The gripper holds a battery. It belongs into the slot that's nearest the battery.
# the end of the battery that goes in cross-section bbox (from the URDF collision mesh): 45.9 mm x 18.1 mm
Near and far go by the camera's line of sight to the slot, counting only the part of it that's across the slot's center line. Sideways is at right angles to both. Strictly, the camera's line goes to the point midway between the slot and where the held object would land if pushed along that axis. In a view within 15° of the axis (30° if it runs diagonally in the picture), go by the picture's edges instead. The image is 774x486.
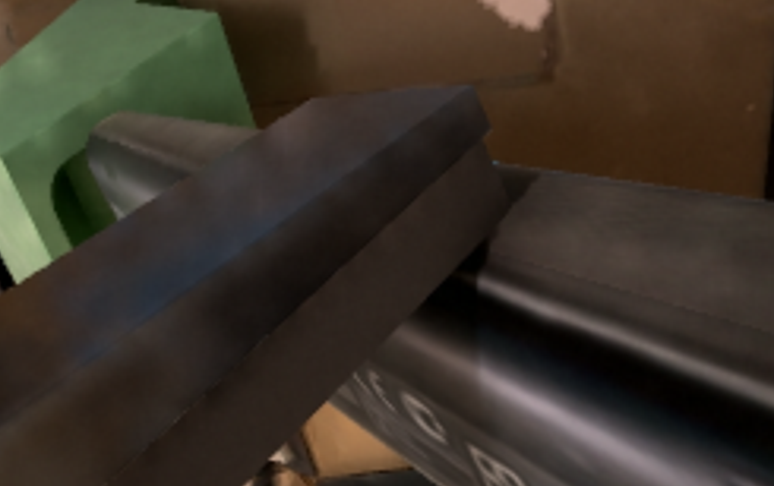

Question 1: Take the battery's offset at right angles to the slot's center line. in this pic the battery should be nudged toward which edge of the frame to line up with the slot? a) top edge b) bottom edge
b

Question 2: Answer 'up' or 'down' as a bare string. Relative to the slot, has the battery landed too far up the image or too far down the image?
up

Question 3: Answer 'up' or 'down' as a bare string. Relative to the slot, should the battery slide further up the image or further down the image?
down

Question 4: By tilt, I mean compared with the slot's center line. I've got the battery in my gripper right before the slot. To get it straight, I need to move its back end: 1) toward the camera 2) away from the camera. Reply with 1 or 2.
2

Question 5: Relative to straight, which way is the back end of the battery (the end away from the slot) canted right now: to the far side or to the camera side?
Camera side
